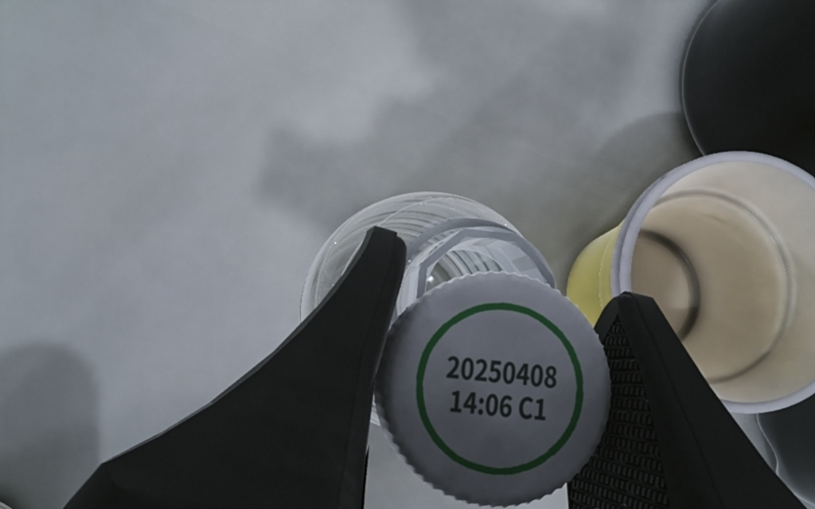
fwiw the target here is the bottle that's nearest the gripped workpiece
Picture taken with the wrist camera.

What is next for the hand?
Move the gripped workpiece 5.7 mm right and 13.3 mm up in the image. Then push it straight on.
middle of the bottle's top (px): (486, 299)
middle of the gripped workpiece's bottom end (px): (479, 385)
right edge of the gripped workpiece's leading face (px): (584, 384)
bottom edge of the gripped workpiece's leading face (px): (481, 495)
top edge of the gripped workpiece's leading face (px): (478, 278)
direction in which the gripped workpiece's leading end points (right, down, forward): [-0.11, 0.12, 0.99]
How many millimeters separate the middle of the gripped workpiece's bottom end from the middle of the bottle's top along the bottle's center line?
Unclear when looking along the axis: probably 7 to 23 mm. A side view would help.
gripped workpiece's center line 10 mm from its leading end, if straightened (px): (495, 389)
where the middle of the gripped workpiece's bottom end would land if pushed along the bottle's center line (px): (454, 379)
